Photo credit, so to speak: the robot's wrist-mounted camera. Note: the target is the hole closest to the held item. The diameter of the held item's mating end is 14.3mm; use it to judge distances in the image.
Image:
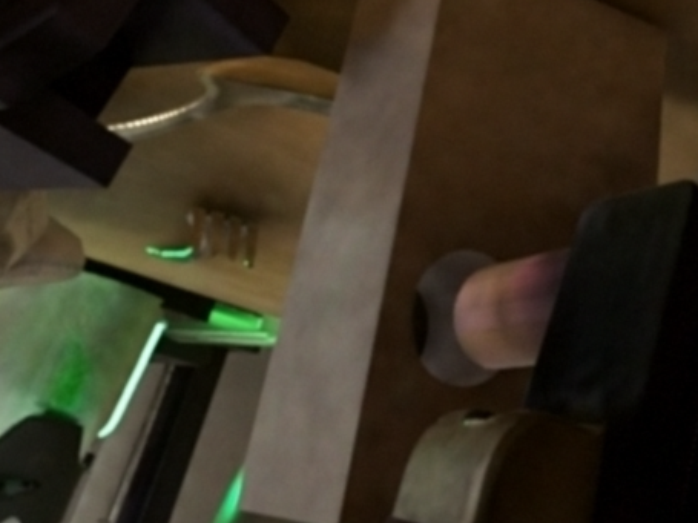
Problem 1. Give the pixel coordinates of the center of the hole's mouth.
(466, 316)
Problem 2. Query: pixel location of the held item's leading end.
(493, 316)
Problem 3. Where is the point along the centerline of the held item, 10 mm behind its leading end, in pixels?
(531, 309)
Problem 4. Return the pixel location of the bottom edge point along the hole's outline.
(470, 386)
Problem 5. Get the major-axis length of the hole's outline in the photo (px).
136
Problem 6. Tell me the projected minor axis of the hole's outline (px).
109
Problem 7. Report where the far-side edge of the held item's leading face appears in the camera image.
(532, 311)
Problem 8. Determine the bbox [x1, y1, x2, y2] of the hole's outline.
[410, 250, 519, 386]
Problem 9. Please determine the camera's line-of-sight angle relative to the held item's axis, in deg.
32.9
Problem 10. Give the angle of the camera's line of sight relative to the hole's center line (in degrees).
31.3
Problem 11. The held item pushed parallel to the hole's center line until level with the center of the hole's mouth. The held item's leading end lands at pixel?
(454, 321)
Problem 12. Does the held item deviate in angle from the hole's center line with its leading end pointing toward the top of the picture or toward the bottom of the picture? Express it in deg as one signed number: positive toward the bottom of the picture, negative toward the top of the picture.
1.2
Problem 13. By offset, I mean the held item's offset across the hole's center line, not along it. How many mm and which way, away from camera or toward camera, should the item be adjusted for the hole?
2 mm away from the camera.
